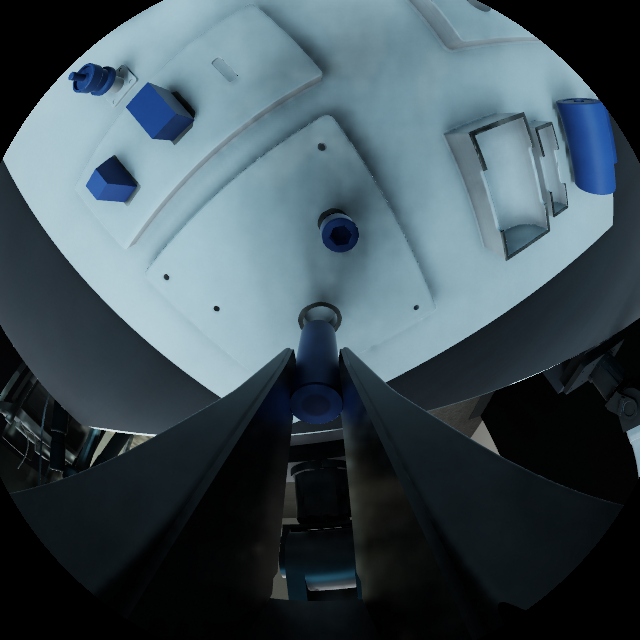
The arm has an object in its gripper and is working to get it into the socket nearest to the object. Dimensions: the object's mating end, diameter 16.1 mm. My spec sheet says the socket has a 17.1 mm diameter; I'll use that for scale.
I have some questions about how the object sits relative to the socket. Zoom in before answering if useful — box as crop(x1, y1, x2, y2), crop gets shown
crop(220, 280, 430, 490)
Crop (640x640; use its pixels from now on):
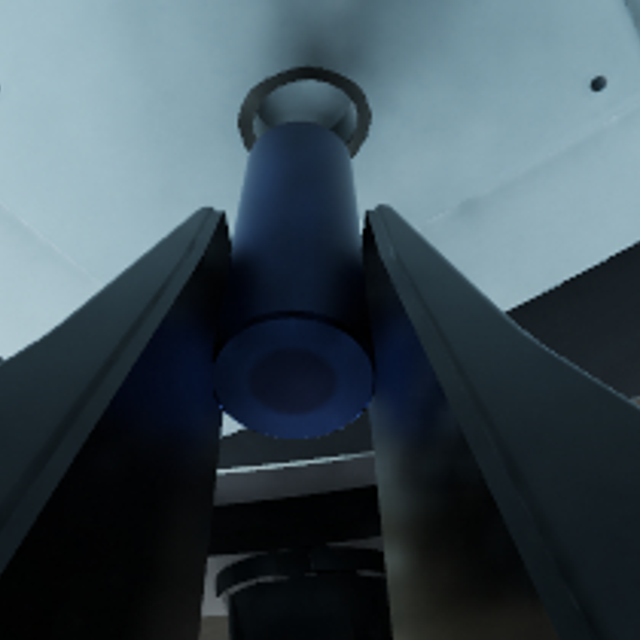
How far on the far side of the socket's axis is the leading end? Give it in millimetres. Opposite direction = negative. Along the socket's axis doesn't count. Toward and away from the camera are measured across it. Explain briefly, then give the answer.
Leading end at (299, 169), socket at (306, 124)
Gap along the axis ≈ 11.9 mm
Pushed straight in, it lands at (294, 123)
Its miss has a component of 1.8 px to the near side
Scale that way ≈ 4.91 px/mm
Offset = 1.8 / 4.91 = 0.4 mm
Final answer: -0.4
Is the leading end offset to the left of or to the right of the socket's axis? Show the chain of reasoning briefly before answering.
Leading end at (299, 169), socket at (306, 124)
Gap along the axis ≈ 11.9 mm
Pushed straight in, it lands at (294, 123)
Its miss has a component of 11.6 px left
Scale that way ≈ 6.08 px/mm
Offset = 11.6 / 6.08 = 1.9 mm
Final answer: Left
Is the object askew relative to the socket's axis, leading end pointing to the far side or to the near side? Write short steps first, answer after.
Leading end at (299, 169)
30 mm back along its center line: (296, 274)
If it were straight, that would be at (316, 324)
The difference has a component of 44.8 px to the near side
At about 5.41 px/mm, that's 44.8 / 5.41 = 8.3 mm
Its tail end leans asin(8.3 / 30) = 16° that way, so its leading end points to the far side
Final answer: Far side
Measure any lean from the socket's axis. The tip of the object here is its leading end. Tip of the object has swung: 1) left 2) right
2
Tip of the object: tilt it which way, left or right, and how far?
3° to the left
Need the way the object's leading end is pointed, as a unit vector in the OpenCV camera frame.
[0.00, -0.34, 0.94]
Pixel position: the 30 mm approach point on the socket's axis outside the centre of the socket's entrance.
(323, 255)
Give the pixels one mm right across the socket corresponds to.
6.1
